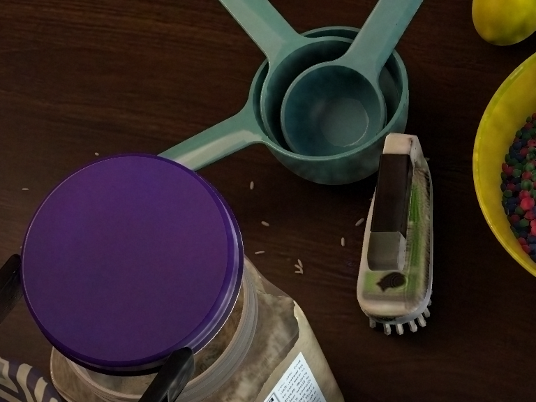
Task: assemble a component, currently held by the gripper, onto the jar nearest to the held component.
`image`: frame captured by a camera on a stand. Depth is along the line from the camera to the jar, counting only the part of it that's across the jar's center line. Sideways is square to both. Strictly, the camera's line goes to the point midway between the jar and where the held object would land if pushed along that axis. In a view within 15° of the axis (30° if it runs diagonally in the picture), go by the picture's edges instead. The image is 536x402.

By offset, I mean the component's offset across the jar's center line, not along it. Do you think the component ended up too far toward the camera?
No
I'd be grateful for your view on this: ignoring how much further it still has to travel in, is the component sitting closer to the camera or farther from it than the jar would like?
farther
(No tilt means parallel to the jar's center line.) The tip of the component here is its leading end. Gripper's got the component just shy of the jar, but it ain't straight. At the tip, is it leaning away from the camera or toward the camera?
Away
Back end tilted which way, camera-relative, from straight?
Toward the camera.
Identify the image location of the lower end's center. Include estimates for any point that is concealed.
[133, 264]
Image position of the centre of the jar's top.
[152, 305]
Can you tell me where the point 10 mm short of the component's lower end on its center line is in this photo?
[127, 259]
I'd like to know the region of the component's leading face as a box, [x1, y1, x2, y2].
[25, 159, 243, 376]
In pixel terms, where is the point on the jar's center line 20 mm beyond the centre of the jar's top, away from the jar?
[138, 286]
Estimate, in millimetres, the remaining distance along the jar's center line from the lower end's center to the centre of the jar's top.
32 mm
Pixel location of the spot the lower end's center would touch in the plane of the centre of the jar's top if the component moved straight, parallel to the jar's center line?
[156, 297]
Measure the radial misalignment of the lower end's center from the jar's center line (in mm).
4 mm
